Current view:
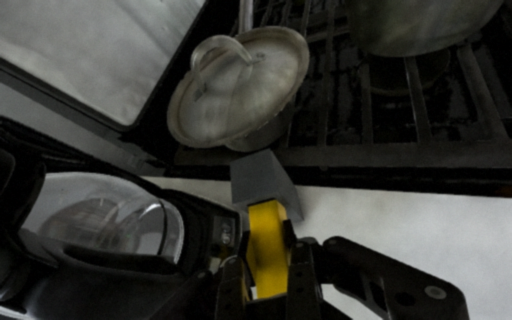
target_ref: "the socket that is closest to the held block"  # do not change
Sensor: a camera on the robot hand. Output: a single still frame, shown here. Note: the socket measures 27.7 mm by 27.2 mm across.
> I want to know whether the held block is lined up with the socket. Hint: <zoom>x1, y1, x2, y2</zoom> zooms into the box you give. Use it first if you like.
<zoom>210, 160, 370, 320</zoom>
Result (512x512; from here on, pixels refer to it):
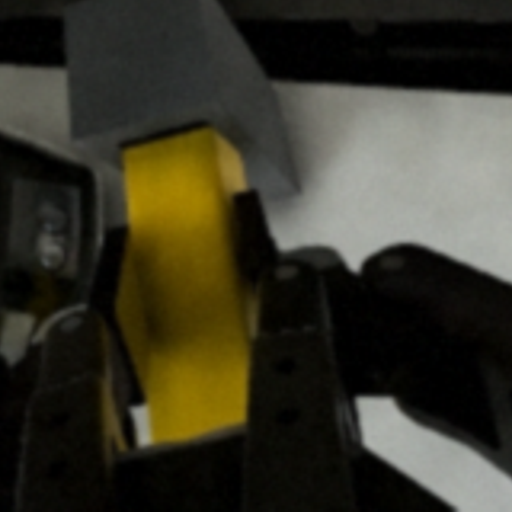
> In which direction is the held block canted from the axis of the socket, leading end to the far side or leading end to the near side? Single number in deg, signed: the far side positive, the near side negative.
-0.1
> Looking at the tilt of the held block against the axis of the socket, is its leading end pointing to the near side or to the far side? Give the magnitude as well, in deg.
near side, 0.1°
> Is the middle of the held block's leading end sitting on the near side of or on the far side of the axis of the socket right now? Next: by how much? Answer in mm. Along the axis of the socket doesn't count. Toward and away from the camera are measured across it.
Can't tell exactly from this view: somewhere between 4.0 mm to the near side and 7.0 mm to the far side. A closer look or another angle would help.
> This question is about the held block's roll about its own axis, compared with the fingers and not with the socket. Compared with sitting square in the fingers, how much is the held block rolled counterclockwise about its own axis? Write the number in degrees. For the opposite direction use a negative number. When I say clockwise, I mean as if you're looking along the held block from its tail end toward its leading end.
11.3
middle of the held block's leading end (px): [182, 150]
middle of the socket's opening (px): [176, 146]
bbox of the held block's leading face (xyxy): [121, 124, 239, 173]
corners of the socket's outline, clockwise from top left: [114, 143], [205, 118], [234, 148], [152, 169]
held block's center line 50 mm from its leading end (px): [213, 347]
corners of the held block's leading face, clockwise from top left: [121, 148], [211, 124], [239, 152], [158, 173]
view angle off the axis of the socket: 69.7°
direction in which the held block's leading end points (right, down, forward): [-0.12, -0.83, 0.55]
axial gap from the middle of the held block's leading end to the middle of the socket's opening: 2.4 mm
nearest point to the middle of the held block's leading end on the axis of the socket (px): [178, 154]
